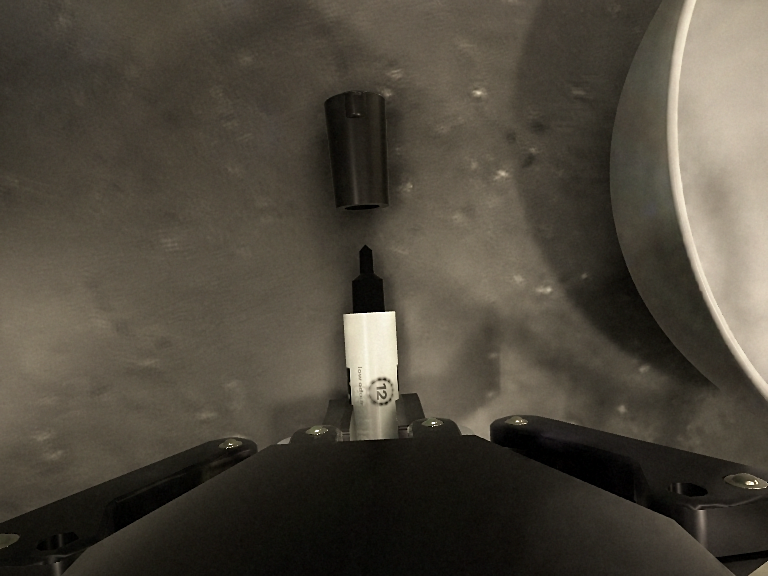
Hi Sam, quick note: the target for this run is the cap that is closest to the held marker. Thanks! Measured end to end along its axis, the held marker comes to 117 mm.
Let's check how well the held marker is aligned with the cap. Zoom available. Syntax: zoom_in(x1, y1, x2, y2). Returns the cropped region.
zoom_in(280, 160, 490, 370)
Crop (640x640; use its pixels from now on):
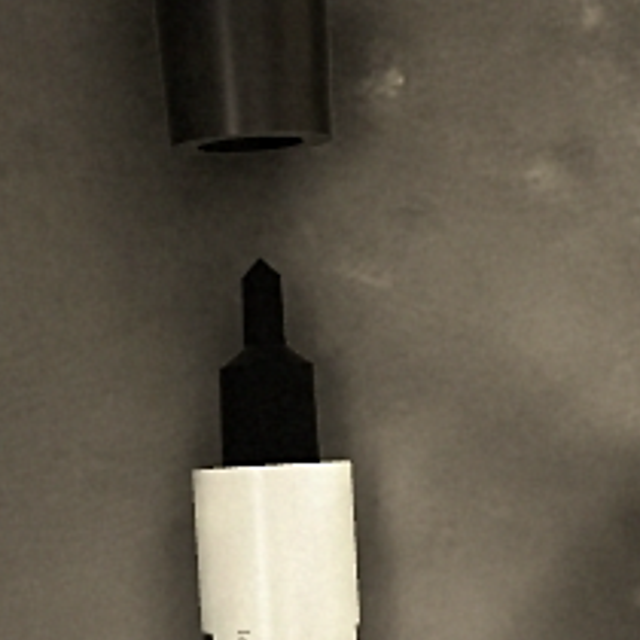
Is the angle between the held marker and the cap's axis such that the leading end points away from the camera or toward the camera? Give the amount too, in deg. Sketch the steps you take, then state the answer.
If it were straight, the held marker would be seen about 86° from end-on
It's seen about 83° from end-on
Its back end leans 86 - 83 = 3° toward the camera, so its leading end points away from the camera
Answer: Away, 3°
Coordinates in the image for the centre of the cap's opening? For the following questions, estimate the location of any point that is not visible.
(251, 144)
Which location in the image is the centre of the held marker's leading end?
(260, 256)
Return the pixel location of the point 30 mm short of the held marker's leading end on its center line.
(276, 556)
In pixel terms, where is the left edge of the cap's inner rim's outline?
(197, 148)
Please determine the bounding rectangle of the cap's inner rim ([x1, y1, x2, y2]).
[197, 136, 305, 152]
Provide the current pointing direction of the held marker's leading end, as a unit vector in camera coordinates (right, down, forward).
[-0.06, -1.00, 0.05]
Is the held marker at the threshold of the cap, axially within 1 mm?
No
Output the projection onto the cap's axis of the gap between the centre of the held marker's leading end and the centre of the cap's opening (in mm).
10.8 mm
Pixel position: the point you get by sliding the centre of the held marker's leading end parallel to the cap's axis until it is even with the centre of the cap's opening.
(252, 149)
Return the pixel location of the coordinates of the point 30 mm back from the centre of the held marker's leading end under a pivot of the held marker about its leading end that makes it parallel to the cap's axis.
(282, 554)
